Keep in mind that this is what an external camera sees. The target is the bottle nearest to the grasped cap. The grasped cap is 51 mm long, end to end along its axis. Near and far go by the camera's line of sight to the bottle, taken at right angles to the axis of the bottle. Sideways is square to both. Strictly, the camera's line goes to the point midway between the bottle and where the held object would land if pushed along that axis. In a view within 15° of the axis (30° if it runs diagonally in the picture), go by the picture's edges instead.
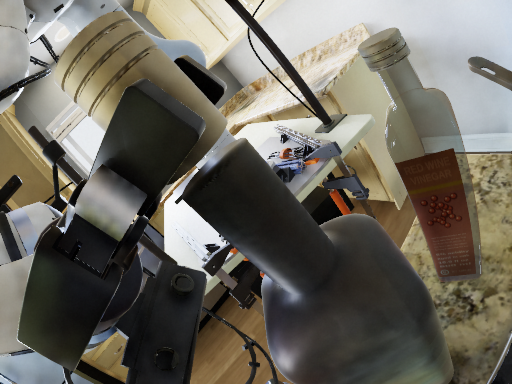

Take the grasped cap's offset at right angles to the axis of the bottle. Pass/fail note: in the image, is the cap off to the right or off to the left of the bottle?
Off to the left
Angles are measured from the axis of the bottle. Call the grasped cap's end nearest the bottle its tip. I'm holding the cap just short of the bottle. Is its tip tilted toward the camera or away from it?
Away from the camera.
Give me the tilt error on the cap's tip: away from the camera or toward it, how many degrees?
Away from the camera, 4°
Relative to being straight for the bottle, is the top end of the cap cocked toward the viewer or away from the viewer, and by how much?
Toward the viewer, 4°
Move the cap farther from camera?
No
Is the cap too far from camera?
Yes
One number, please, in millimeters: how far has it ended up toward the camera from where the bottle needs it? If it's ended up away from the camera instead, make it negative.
-3.7 mm
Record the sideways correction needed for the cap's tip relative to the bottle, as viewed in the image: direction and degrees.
Left, 3°
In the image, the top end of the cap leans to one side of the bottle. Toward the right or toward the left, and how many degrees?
Toward the left, 3°
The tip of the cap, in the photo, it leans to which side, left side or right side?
right
